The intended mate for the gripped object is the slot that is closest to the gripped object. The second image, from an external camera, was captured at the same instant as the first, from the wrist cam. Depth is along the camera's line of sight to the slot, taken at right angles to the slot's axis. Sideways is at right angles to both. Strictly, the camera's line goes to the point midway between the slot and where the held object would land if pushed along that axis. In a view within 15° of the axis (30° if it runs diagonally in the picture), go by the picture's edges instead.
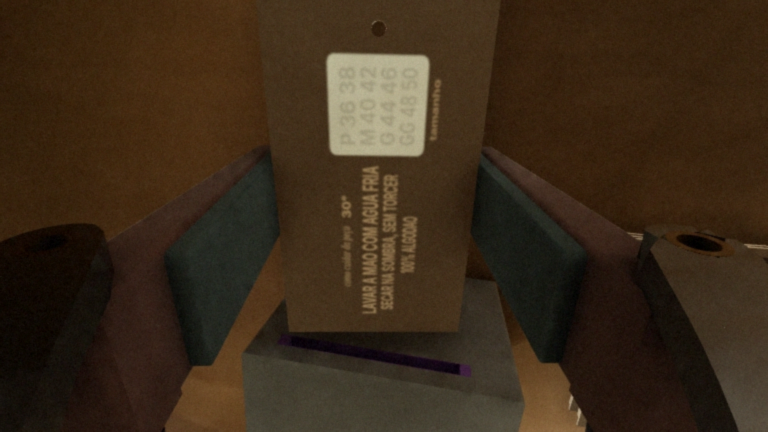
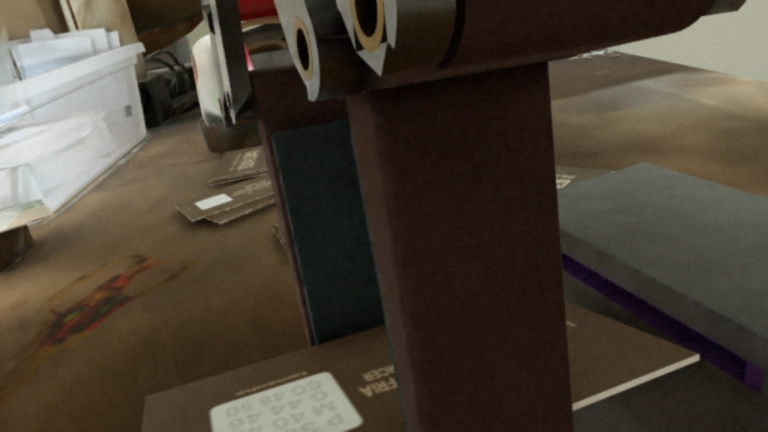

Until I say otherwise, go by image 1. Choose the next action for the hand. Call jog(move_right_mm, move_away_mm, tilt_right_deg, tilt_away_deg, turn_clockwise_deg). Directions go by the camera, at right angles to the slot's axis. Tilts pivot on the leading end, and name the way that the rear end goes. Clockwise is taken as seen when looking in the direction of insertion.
jog(0.0, 0.1, 3, 4, 11)
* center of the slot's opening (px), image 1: (372, 354)
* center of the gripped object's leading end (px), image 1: (374, 330)
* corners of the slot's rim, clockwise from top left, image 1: (291, 335), (460, 364), (460, 375), (285, 344)
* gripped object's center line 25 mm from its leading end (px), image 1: (375, 257)
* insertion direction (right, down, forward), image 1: [-0.07, 0.94, 0.34]
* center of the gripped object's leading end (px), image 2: (592, 314)
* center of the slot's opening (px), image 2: (628, 301)
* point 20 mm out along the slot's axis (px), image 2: (546, 332)
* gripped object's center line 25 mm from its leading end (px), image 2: (486, 349)
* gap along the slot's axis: 8.9 mm
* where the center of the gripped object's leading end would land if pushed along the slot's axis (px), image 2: (628, 300)
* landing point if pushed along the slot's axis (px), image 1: (372, 354)
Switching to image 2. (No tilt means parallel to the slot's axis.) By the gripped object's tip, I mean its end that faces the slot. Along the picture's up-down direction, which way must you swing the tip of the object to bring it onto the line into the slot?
Upward
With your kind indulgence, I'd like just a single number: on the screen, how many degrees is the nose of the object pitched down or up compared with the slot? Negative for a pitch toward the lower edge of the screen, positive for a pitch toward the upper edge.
-2°
